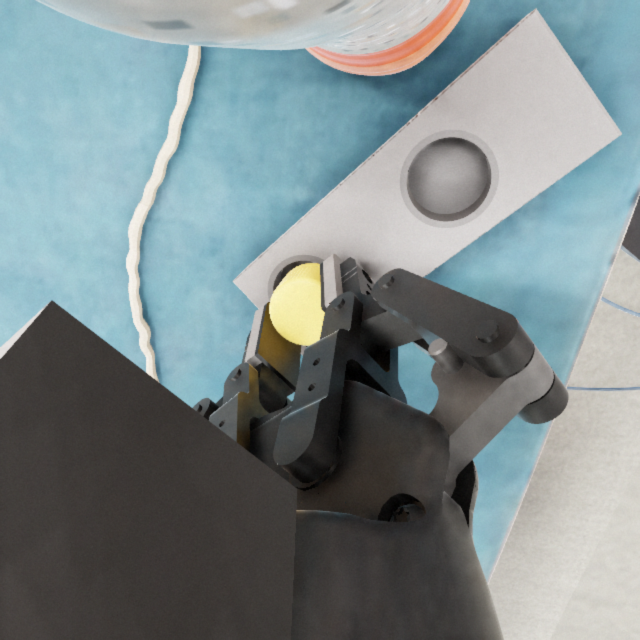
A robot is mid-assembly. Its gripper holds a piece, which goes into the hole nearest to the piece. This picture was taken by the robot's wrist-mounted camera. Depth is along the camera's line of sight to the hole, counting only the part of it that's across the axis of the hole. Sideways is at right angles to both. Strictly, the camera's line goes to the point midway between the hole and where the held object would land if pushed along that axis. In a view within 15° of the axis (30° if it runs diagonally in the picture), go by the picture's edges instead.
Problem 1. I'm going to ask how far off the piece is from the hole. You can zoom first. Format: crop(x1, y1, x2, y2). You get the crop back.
crop(200, 220, 380, 400)
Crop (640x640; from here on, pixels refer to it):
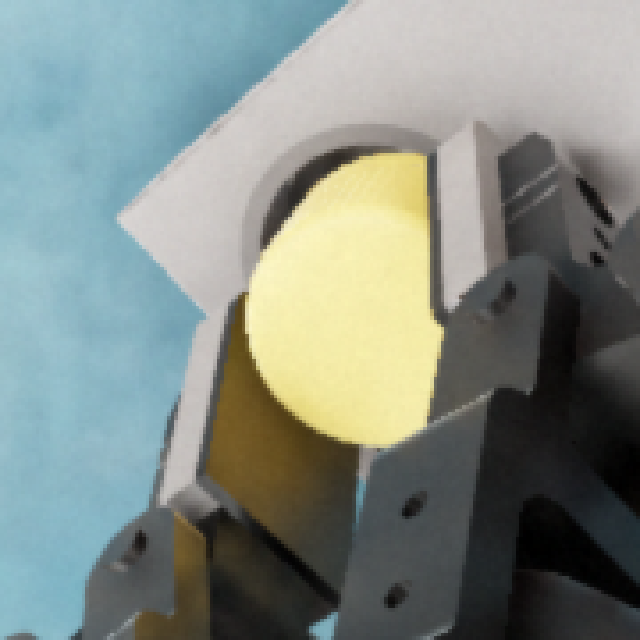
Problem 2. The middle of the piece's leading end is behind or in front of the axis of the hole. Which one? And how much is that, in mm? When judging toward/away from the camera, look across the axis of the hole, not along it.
2.0 mm in front
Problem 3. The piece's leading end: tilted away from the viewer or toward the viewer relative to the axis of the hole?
Away
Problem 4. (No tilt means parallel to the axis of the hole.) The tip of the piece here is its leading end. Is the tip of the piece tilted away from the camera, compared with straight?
Yes
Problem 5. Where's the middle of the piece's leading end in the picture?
[403, 272]
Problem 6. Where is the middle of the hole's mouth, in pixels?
[380, 264]
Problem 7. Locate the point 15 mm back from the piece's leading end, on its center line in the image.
[378, 315]
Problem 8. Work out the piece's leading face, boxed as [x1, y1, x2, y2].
[284, 153, 526, 386]
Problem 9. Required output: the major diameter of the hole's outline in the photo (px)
250
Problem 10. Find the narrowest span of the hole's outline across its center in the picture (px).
224
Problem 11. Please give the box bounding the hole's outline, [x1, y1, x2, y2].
[259, 144, 503, 376]
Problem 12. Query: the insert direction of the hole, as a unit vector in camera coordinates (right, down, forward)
[0.20, -0.42, 0.89]
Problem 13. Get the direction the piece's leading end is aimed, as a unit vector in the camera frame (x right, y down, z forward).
[0.17, -0.36, 0.92]
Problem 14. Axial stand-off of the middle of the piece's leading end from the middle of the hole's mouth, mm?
3.0 mm
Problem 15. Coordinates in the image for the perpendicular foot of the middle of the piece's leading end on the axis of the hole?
[374, 273]
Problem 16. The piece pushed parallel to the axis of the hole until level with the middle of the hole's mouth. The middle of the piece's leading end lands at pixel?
[409, 263]
